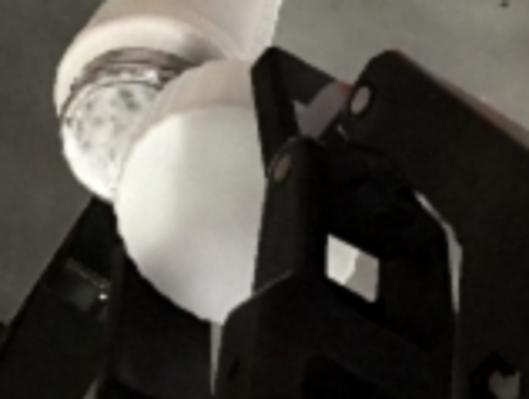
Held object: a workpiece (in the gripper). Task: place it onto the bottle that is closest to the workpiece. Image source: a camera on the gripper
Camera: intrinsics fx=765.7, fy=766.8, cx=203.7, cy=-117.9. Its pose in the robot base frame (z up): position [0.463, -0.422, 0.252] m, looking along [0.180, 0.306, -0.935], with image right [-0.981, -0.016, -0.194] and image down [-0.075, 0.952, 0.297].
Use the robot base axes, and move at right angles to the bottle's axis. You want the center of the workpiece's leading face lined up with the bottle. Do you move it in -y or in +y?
+y
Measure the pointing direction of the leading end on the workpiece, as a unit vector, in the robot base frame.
[0.00, 0.12, -0.99]
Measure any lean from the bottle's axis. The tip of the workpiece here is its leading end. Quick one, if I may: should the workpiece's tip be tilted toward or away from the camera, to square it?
Toward
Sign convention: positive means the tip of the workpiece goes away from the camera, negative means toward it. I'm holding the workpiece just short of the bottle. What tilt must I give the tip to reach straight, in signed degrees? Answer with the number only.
-7
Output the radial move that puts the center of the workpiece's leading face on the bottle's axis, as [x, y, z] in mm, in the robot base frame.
[27.1, 3.2, 0.0]
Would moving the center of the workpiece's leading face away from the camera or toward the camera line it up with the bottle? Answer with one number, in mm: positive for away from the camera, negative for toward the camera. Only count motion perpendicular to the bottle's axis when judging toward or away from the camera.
10
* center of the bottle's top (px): (137, 144)
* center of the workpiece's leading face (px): (247, 166)
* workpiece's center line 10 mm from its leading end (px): (241, 192)
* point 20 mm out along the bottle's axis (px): (111, 202)
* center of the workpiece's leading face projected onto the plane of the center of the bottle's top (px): (251, 148)
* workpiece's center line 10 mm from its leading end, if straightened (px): (240, 197)
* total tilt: 7 deg
